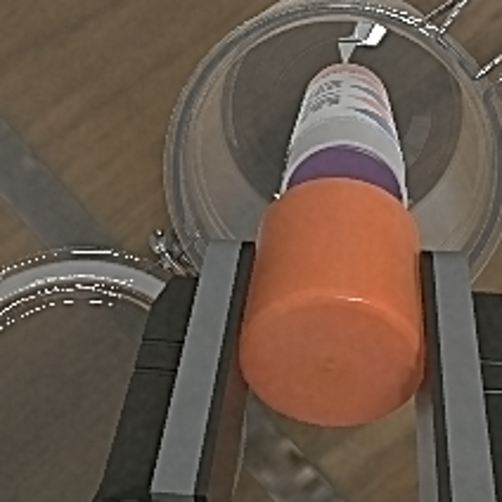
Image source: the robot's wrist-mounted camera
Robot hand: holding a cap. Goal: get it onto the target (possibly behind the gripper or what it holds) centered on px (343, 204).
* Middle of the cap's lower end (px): (338, 241)
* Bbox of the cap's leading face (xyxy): [258, 176, 419, 301]
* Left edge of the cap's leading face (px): (258, 237)
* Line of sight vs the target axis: 18.5°
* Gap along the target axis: 18.9 mm
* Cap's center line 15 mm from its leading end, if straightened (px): (336, 279)
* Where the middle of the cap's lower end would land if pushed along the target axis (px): (340, 205)

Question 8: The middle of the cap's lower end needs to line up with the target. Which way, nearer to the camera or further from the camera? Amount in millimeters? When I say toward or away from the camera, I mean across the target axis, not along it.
0.1 mm nearer

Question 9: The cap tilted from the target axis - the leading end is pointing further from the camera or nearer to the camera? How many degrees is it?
21.6° nearer

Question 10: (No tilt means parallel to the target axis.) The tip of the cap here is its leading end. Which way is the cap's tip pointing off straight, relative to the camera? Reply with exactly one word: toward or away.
toward
